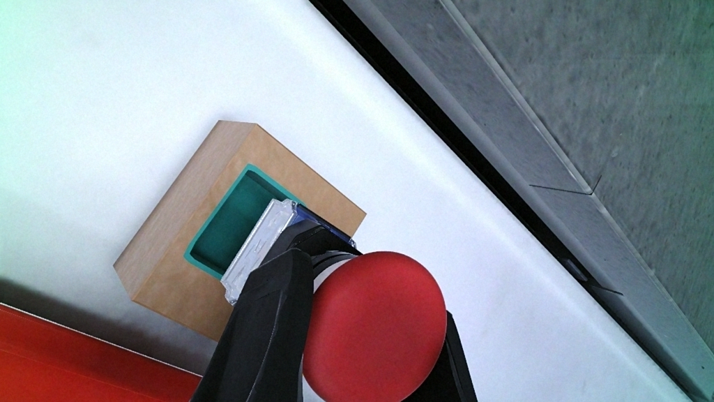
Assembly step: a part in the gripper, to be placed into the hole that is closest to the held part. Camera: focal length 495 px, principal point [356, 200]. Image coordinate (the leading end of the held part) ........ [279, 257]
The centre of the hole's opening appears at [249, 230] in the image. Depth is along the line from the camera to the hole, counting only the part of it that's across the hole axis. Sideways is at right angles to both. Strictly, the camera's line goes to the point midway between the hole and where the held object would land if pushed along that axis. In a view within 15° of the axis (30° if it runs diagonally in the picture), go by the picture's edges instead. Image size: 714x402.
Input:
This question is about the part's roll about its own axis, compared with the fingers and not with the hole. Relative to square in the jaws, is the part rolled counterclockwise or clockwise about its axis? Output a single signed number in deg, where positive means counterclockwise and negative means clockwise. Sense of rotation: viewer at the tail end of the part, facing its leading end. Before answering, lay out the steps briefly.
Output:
Across its leading end, its midline runs from [253, 298] to [304, 218]
Square in the fingers, that would run from [258, 300] to [300, 215]
So it's rolled about 6° clockwise
Answer: -6
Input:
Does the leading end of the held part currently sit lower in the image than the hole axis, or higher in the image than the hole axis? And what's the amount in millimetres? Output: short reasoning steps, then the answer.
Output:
Leading end at [279, 257], hole at [249, 230]
Gap along the axis ≈ 33.7 mm
Pushed straight in, it lands at [244, 236]
Its miss has a component of 7.5 px down in the image
Scale that way ≈ 2.48 px/mm
Offset = 7.5 / 2.48 = 3.0 mm
Answer: Lower, 3.0 mm
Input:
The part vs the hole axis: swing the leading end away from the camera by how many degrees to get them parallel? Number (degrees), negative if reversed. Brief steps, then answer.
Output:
If it were straight, the part would be seen about 29° from end-on
It's seen about 24° from end-on
Its tail end leans 29 - 24 = 5° towards the camera, so its leading end points away from the camera
Answer: -5
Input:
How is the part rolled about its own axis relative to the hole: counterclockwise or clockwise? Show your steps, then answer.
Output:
Across its leading end, its midline runs from [253, 298] to [304, 218]
Matched to the hole, that would run from [251, 297] to [305, 219]
So it's rolled about 3° counterclockwise
Answer: Counterclockwise
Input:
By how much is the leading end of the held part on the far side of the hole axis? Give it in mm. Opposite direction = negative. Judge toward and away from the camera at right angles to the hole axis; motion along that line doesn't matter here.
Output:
-0.3
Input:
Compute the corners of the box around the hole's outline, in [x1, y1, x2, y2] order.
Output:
[186, 167, 304, 291]
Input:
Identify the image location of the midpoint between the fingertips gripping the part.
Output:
[361, 292]
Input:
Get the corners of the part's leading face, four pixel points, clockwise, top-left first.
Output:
[272, 197], [333, 236], [285, 315], [219, 281]
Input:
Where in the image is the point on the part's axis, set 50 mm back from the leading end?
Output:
[339, 304]
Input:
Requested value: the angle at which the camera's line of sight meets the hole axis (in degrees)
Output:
25°
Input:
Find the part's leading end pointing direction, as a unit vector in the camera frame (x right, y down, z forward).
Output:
[-0.46, -0.15, 0.88]
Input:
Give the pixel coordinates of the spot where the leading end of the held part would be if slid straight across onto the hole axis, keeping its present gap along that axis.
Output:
[284, 250]
